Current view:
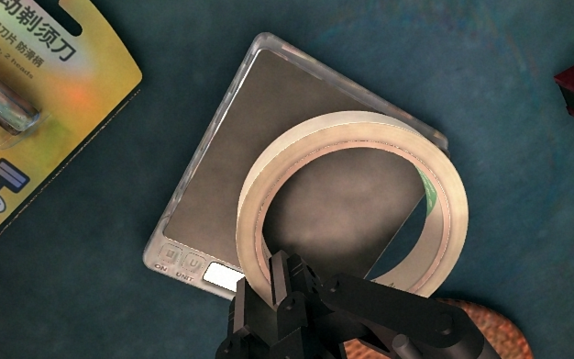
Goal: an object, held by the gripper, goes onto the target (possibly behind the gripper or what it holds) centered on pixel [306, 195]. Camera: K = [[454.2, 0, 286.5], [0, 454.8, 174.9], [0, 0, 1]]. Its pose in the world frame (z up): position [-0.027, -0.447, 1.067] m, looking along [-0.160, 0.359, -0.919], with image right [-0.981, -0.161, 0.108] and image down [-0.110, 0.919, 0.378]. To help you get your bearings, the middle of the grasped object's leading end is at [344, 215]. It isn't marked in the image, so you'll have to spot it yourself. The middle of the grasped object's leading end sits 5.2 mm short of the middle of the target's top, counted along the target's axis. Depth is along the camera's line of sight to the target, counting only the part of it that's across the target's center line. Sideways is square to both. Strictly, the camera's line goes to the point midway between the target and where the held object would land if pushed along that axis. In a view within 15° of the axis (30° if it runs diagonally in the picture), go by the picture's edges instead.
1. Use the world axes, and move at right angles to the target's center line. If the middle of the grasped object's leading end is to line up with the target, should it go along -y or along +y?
-y
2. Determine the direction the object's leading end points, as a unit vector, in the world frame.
[-0.04, 0.02, -1.00]
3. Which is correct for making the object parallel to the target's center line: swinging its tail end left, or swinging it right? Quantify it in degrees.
1.4° right
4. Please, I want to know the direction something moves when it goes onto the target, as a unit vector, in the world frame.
[0.00, 0.00, -1.00]
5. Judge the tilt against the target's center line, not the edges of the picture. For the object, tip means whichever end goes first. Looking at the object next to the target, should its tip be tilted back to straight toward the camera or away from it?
Its tip should be tilted back toward the camera.
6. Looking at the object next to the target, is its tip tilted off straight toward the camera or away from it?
Its tip is tilted off away from the camera.
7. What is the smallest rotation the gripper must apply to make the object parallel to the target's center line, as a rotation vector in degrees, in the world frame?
[-1, -2, 0]
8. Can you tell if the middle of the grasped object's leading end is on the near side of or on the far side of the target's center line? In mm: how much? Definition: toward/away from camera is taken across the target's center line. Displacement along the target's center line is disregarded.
14 mm to the far side
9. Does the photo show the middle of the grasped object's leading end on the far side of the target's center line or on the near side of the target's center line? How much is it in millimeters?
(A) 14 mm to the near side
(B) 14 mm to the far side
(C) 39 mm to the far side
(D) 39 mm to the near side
B
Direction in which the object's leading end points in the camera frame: [-0.07, -0.36, 0.93]
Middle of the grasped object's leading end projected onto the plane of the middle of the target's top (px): [342, 210]
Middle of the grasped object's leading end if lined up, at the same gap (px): [308, 200]
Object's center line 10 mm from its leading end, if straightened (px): [349, 225]
